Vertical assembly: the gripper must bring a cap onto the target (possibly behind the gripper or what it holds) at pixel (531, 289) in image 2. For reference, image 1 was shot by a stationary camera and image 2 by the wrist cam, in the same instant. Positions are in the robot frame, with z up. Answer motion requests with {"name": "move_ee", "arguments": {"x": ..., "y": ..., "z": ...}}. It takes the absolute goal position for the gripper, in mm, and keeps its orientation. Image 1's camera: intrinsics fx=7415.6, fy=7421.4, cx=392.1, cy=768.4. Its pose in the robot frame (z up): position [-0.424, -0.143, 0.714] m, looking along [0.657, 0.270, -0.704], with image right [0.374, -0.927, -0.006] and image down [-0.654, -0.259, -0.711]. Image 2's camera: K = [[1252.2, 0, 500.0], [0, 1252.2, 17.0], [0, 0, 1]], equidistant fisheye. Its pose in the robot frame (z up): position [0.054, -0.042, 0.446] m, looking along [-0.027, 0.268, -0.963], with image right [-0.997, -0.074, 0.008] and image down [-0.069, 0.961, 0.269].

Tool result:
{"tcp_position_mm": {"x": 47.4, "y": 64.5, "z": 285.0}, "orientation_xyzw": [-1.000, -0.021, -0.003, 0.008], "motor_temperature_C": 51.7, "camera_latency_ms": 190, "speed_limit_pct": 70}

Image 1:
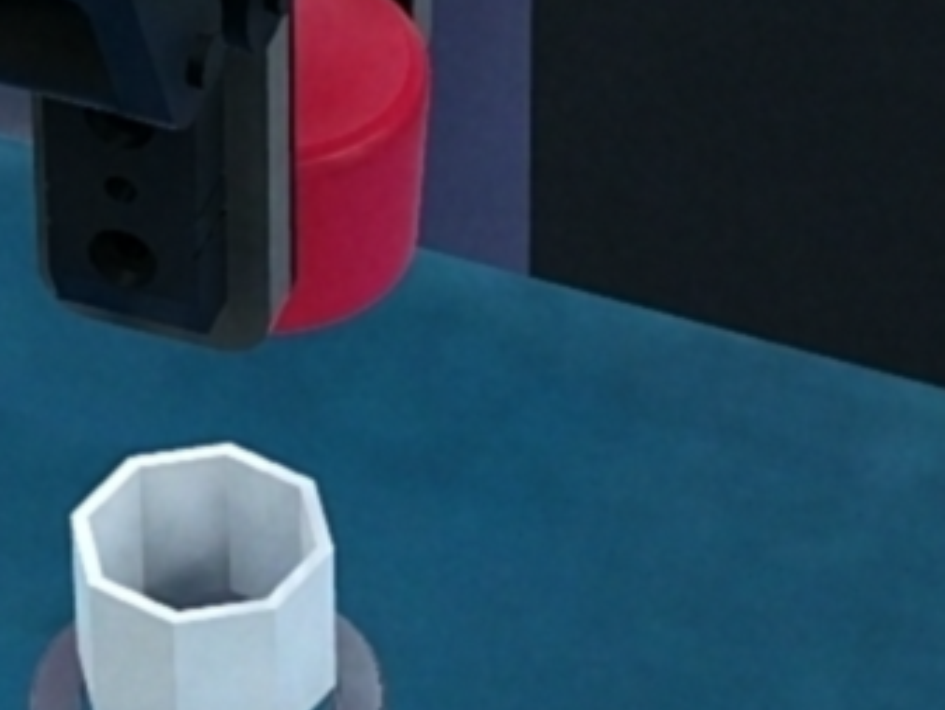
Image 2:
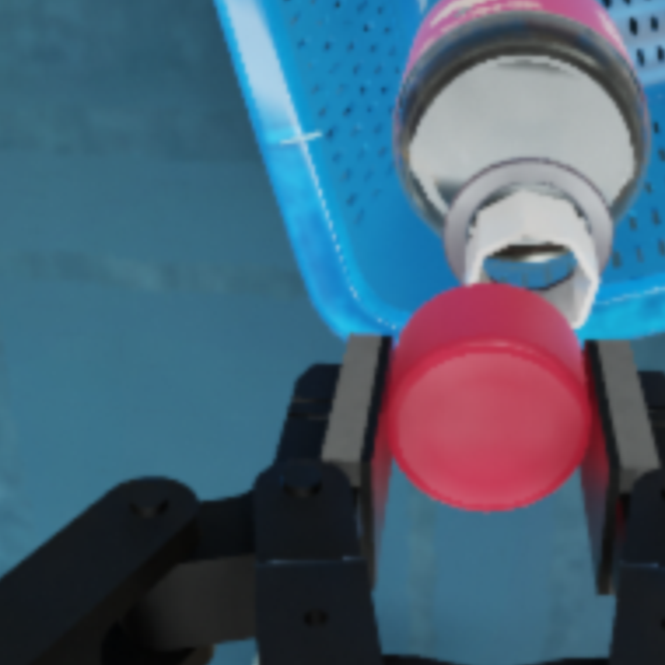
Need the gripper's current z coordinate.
285.0
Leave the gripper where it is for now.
{"name": "move_ee", "arguments": {"x": 47.4, "y": 64.5, "z": 285.0}}
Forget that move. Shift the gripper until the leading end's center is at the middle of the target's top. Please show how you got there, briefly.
Now at {"x": 47.4, "y": 64.5, "z": 285.0}
Move by {"x": -8.1, "y": 2.3, "z": -32.4}
x: 47.4 - 8.1 = 39.3
y: 64.5 + 2.3 = 66.8
z: 285.0 - 32.4 = 252.6
=> {"name": "move_ee", "arguments": {"x": 39.3, "y": 66.8, "z": 252.6}}
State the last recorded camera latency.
190 ms
